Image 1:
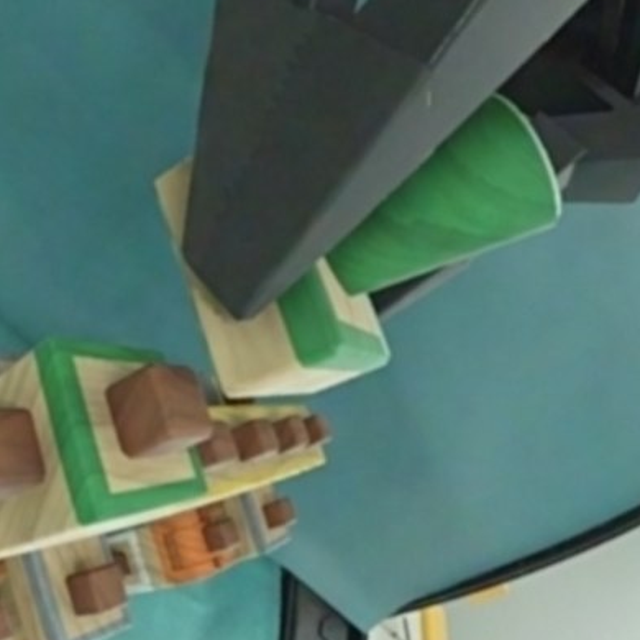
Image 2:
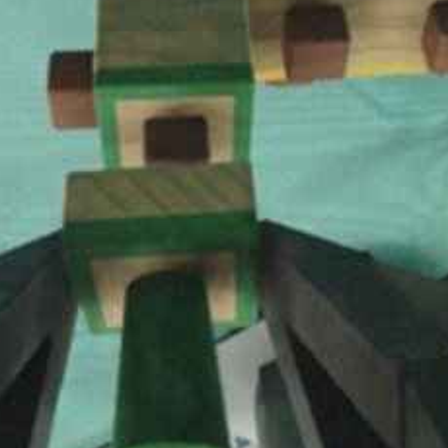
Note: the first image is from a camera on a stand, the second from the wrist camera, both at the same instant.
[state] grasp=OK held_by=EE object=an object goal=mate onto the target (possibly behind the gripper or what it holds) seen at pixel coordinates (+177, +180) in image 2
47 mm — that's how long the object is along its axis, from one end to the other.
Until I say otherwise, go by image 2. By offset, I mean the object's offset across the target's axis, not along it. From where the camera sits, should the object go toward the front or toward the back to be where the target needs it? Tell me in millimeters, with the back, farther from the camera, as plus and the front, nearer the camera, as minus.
+9 mm

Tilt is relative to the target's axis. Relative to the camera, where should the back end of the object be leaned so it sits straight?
Toward the camera

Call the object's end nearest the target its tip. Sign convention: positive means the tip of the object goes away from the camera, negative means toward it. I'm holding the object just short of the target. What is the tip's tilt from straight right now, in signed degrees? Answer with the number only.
-4

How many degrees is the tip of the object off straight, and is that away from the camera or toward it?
4°, toward the camera

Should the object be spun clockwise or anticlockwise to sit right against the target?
clockwise

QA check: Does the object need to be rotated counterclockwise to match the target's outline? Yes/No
No

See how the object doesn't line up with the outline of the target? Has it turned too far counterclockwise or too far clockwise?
counterclockwise

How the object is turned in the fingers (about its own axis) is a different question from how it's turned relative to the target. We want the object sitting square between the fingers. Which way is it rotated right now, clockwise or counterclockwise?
Right now it's rotated counterclockwise, by 2°.

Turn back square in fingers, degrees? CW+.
+2°

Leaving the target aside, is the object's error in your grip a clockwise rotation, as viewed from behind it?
No

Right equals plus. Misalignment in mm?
-3 mm
